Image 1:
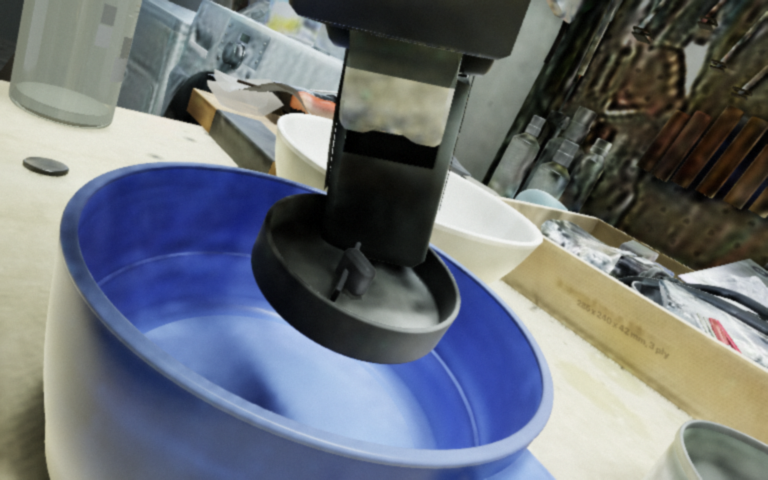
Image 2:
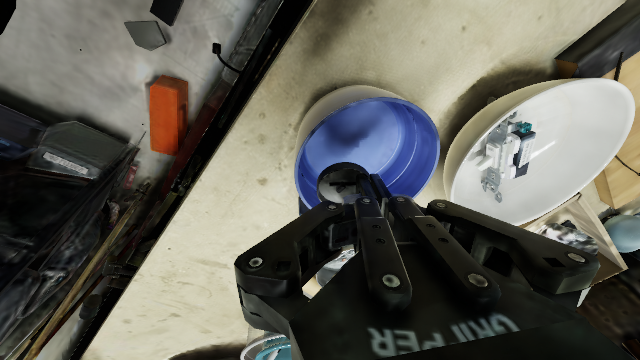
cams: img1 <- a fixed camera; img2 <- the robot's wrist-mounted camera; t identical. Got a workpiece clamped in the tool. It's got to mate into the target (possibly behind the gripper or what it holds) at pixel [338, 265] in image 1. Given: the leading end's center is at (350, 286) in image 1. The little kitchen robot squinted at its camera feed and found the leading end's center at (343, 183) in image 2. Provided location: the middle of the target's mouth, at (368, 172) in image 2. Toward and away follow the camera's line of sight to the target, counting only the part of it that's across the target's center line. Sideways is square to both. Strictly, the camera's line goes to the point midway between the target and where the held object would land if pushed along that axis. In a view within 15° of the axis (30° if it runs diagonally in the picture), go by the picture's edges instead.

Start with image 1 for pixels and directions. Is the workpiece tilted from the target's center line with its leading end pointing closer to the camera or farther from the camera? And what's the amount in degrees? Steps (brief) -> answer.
If it were straight, the workpiece would be seen about 65° from end-on
It's seen about 57° from end-on
Its back end leans 65 - 57 = 8° closer to the camera, so its leading end points farther from the camera
=> farther, 8 deg
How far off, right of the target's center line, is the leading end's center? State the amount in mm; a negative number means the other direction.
3.9
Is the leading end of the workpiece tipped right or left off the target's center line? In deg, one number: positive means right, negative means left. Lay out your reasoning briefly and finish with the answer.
Leading end at (350, 286)
10 mm back along its center line: (373, 245)
If it were straight, that would be at (371, 240)
The difference has a component of 3.2 px right
At about 5.55 px/mm, that's 3.2 / 5.55 = 0.6 mm
Its back end leans asin(0.6 / 10) = 3° that way, so its leading end points left
=> -3
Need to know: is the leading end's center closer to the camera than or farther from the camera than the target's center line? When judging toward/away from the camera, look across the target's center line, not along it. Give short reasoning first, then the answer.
Image 1: leading end at (350, 286), target at (338, 265)
Image 2: leading end at (343, 183), target at (368, 172)
Let g be the gap along the axis, d the offset away from image 1's camera, and s the offset to the right in image 1
s ≈ 3.9 mm
In image 1 it looks -2.7 mm out along the axis: 0.92 g + 0.4 d - 0.01 s = -2.7
In image 2 it looks -19.0 mm across the axis (right is positive): 0.87 d - 0.49 s = -19.0
Solving: g = 5.6 mm, d = -19.6 mm
=> closer
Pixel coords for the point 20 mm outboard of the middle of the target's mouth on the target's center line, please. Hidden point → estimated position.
(373, 188)
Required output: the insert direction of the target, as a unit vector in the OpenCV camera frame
[-0.41, 0.86, 0.31]
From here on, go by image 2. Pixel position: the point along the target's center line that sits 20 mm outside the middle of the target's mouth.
(377, 188)
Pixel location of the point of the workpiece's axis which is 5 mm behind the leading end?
(344, 188)
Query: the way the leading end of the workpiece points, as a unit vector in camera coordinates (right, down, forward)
[-0.01, -0.64, 0.77]
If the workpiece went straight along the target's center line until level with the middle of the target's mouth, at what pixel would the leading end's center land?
(341, 178)
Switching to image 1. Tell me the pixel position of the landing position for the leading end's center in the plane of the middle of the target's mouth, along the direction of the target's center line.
(338, 310)
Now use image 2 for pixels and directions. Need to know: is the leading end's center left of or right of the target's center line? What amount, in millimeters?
left, 19.5 mm
